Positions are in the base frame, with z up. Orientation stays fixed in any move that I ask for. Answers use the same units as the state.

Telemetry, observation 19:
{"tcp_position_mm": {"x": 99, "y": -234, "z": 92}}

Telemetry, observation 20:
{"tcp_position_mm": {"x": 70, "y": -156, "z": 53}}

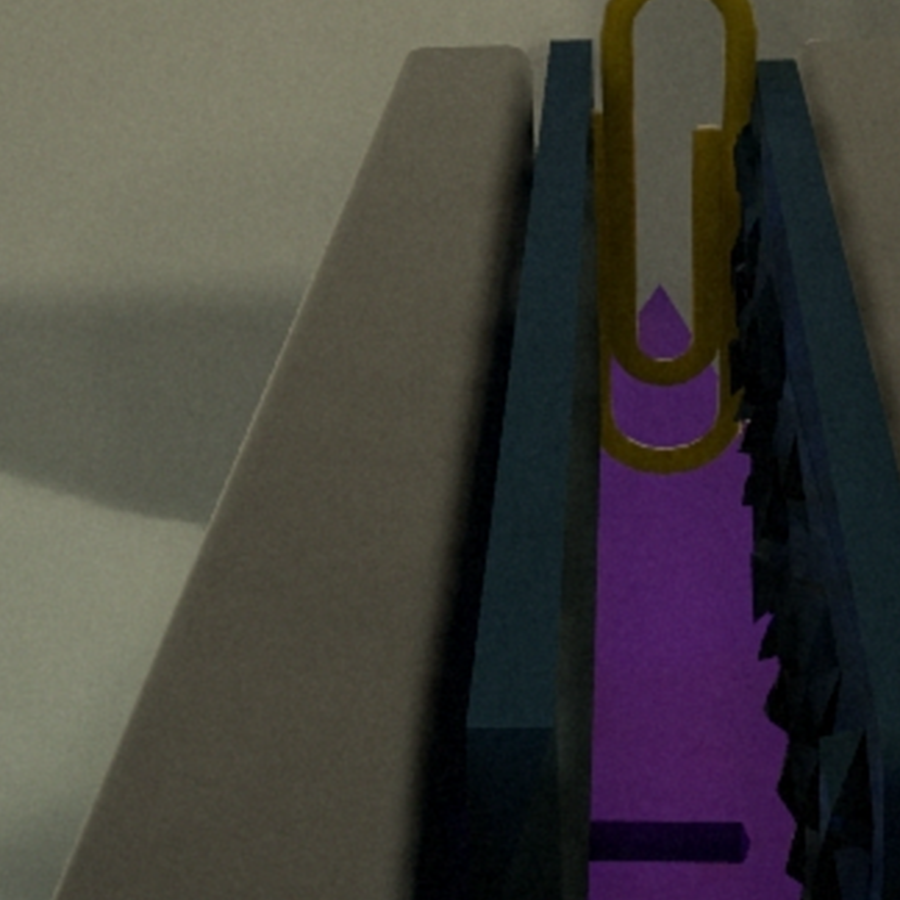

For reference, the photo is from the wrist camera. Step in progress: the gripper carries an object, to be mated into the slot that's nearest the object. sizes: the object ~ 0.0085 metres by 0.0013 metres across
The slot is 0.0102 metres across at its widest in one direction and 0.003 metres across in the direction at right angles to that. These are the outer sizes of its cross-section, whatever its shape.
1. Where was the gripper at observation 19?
{"x": 99, "y": -234, "z": 92}
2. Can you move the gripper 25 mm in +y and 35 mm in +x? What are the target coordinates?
{"x": 105, "y": -131, "z": 53}
